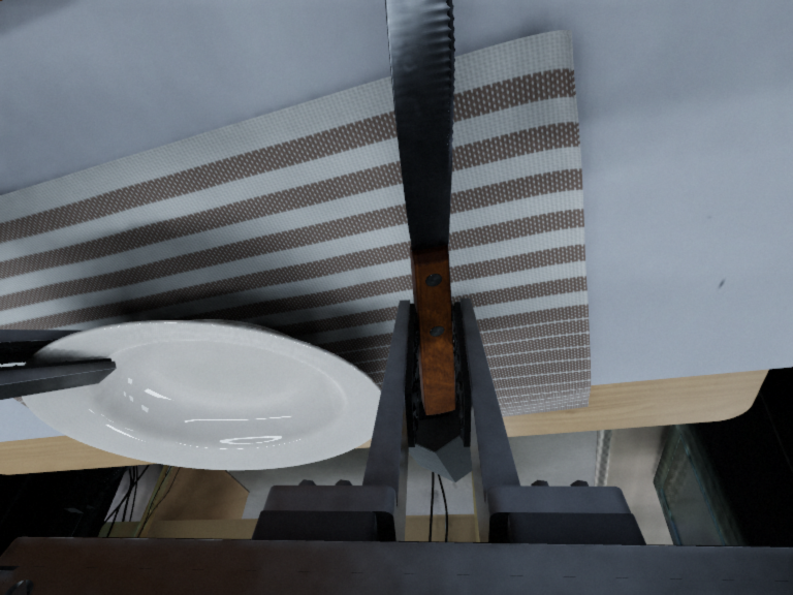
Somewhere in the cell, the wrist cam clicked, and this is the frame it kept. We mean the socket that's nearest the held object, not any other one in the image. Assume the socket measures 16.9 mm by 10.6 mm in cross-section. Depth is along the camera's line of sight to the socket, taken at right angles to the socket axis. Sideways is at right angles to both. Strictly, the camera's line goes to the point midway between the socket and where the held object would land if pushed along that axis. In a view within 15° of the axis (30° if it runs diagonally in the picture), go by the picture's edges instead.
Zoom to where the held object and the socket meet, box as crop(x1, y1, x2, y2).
crop(350, 300, 510, 460)
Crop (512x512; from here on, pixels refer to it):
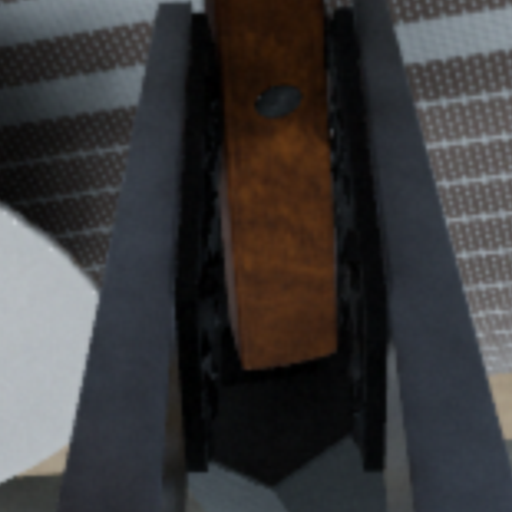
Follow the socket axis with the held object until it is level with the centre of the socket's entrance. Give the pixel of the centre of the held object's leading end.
[297, 356]
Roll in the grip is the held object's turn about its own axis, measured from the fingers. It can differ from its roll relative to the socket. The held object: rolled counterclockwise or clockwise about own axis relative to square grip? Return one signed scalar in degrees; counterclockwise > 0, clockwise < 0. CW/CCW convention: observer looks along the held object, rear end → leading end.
12
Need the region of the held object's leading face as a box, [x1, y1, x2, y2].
[234, 304, 336, 374]
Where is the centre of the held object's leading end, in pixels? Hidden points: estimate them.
[287, 338]
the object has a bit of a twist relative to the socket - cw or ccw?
ccw
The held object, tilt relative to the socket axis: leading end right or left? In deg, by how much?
Left, 14 degrees
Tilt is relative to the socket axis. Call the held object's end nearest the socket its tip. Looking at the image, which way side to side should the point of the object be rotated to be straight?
Right
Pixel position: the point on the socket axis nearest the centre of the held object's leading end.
[262, 332]
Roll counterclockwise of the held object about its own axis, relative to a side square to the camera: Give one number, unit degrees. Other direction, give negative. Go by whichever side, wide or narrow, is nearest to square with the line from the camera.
11
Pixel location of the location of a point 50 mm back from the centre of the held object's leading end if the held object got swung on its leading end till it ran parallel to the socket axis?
[170, 137]
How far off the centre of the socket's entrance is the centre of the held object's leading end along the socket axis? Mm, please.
5.0 mm
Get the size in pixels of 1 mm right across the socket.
6.5
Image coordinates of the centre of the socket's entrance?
[272, 349]
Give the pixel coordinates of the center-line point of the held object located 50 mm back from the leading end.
[274, 127]
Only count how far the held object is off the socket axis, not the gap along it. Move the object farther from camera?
Yes
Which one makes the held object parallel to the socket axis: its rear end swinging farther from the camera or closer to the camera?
Farther
